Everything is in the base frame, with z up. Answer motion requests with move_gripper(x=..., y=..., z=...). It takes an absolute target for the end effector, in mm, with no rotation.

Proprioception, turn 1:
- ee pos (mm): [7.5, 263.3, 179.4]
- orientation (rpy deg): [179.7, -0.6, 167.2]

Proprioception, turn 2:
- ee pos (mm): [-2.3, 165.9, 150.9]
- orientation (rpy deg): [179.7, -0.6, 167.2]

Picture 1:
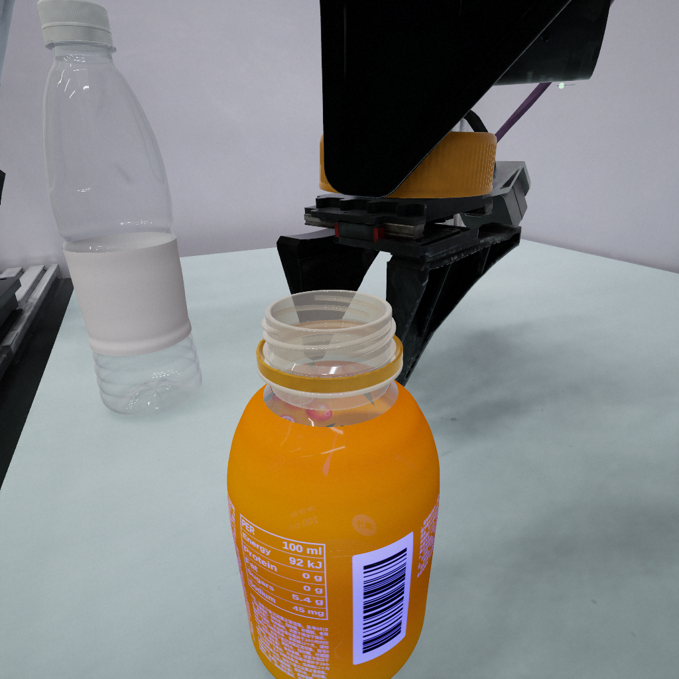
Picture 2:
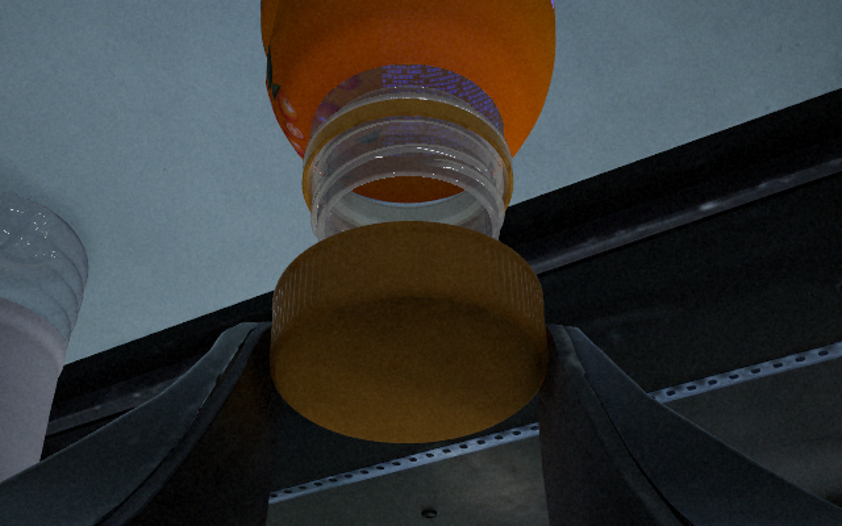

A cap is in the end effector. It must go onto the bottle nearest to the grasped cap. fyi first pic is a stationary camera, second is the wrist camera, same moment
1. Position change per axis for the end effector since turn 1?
[-9.8, -97.4, -28.5]

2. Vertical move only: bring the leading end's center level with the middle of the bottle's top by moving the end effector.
move_gripper(x=-2.3, y=165.9, z=121.2)
